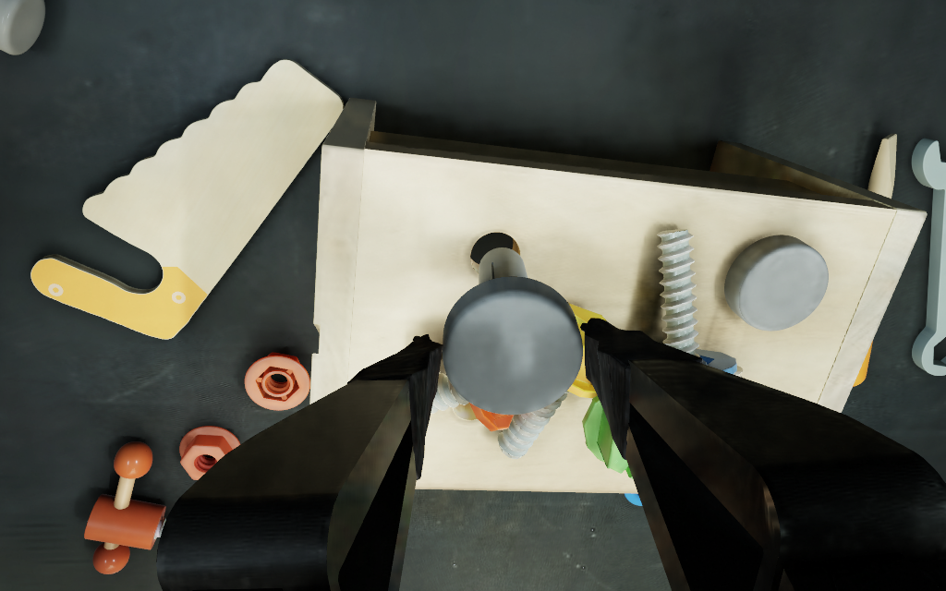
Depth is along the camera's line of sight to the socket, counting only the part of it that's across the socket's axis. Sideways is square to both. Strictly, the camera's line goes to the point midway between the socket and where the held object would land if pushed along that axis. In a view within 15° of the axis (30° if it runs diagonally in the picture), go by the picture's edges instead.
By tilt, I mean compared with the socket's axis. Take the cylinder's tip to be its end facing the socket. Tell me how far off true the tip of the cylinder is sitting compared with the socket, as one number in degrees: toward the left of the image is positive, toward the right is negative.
-7°
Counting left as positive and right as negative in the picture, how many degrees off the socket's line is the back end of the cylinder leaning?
7°
